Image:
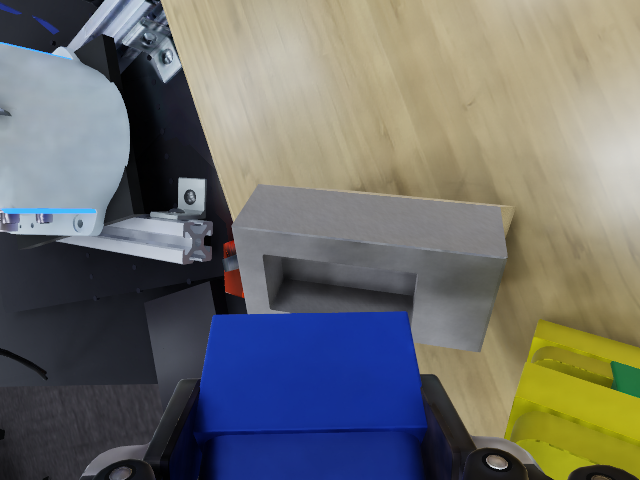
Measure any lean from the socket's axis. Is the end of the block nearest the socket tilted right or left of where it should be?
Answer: left
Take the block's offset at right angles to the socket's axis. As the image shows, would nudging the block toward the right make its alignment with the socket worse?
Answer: No
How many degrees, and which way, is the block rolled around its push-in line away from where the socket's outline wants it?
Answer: 2° clockwise.
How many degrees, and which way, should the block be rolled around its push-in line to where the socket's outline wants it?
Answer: 2° counterclockwise.
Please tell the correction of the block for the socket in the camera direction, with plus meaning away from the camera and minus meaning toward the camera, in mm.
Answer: +15.8 mm
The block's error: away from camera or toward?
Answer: Toward the camera.
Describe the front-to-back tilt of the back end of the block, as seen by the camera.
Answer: Leaning away from the camera
